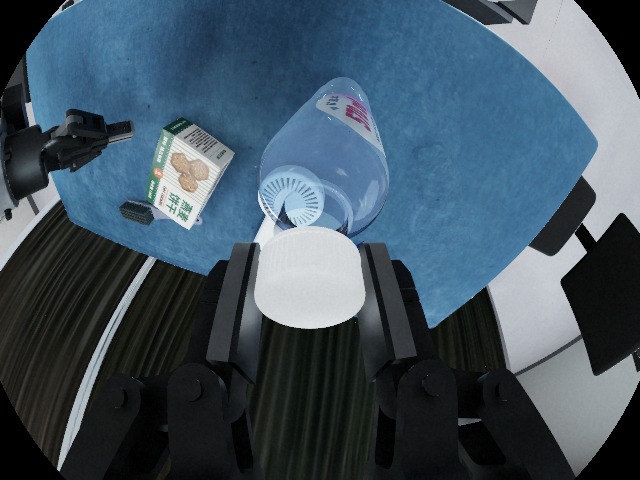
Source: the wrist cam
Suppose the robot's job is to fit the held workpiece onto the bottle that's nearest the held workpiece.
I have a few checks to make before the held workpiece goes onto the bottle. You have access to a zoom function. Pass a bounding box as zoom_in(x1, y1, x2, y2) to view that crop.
zoom_in(250, 120, 470, 340)
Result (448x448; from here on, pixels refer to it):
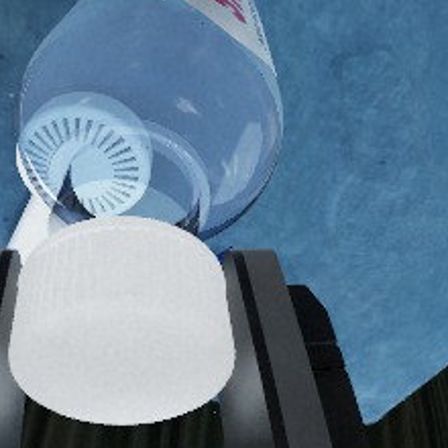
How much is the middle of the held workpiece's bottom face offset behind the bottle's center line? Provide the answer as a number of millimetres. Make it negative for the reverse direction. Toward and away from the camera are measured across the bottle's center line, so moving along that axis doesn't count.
+0.1
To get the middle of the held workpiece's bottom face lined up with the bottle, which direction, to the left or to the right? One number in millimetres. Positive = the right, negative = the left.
-2.8
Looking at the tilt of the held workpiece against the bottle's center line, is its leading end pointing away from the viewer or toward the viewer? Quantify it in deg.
2.6° away
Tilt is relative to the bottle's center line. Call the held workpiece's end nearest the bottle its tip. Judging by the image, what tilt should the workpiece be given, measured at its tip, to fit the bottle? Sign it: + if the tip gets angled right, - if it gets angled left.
8.4°
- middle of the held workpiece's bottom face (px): (121, 295)
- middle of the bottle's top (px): (125, 199)
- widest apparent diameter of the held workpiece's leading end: 206 px
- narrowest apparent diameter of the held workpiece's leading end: 138 px
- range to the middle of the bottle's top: 9.2 cm
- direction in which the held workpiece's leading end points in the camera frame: [-0.03, -0.68, 0.73]
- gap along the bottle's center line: 22.7 mm
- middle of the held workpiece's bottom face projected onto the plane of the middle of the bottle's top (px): (140, 203)
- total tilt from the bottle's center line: 8.8°
